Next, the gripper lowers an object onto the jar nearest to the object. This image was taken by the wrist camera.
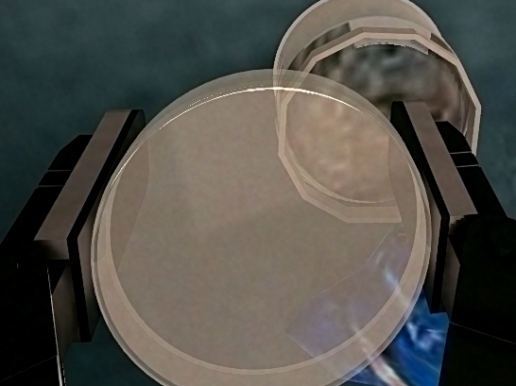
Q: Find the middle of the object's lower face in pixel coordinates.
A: (268, 223)
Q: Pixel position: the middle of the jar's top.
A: (381, 130)
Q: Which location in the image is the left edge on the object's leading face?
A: (106, 257)
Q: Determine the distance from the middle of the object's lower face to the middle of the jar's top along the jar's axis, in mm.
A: 33.1
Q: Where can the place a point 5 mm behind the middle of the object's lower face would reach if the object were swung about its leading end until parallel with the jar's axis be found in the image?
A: (267, 242)
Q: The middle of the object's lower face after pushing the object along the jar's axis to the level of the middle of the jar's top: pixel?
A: (272, 135)
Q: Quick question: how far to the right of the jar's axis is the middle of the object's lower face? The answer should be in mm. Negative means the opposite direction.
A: -26.7
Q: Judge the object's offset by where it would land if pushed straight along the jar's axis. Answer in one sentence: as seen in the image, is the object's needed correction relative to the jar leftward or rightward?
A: Its needed correction is rightward.
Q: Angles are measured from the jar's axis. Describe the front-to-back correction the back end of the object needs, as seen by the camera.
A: Leaning away from the camera
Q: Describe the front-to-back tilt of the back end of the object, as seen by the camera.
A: Leaning toward the camera
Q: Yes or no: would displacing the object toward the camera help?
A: No
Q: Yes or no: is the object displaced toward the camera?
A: Yes
